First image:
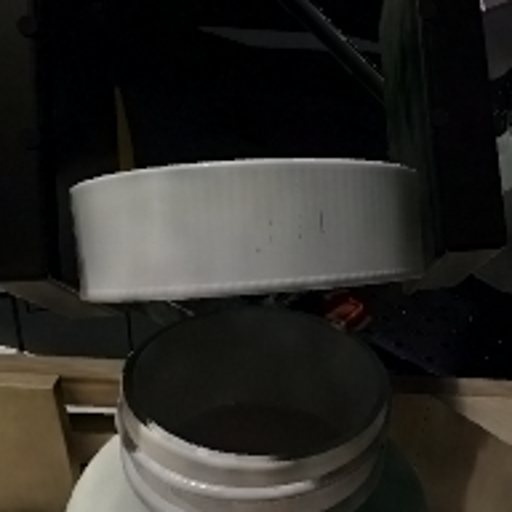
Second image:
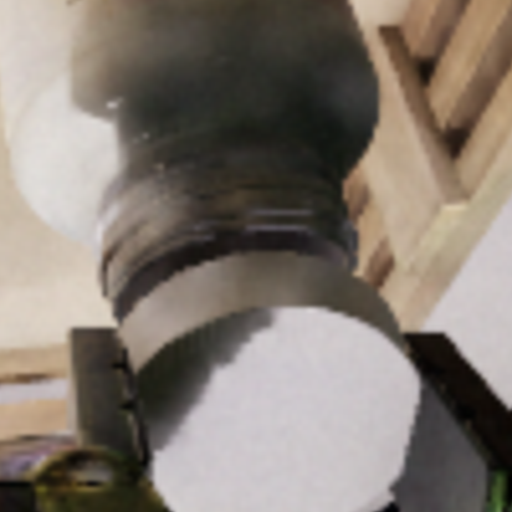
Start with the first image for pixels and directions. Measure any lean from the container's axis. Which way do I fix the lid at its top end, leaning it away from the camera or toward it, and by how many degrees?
Toward the camera, 25°

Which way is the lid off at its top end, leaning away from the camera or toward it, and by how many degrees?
Away from the camera, 25°

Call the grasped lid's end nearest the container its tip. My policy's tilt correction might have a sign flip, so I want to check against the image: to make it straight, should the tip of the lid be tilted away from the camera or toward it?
The tip should be tilted away from the camera.

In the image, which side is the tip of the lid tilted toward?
Right
